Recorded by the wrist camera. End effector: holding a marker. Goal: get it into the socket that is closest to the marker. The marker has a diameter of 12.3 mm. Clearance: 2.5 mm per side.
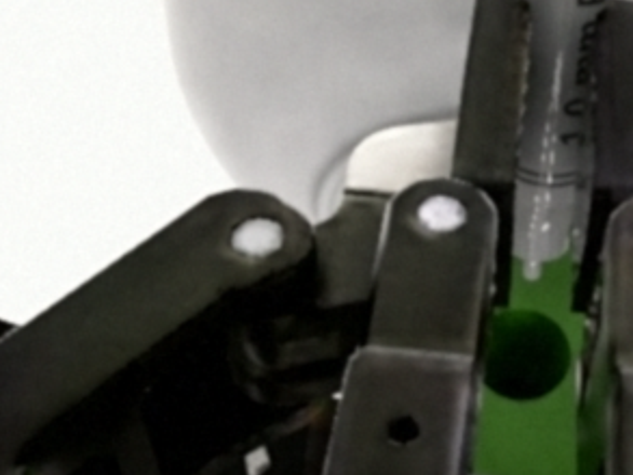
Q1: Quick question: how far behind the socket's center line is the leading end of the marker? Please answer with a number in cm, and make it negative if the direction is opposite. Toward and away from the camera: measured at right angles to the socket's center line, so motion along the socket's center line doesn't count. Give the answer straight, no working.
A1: +0.01

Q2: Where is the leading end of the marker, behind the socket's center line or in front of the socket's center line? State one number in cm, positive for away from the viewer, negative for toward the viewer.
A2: +0.01

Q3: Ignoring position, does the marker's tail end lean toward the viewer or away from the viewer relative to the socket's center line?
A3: away

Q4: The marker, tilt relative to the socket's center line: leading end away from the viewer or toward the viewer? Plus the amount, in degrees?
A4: toward, 28°
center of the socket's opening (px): [521, 354]
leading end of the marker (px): [530, 278]
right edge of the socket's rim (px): [570, 360]
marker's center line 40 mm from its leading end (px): [560, 32]
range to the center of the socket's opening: 21.3 cm
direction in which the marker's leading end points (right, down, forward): [-0.13, 0.78, 0.62]
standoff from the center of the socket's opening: 3.00 cm
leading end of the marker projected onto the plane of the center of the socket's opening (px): [521, 353]
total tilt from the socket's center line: 28°
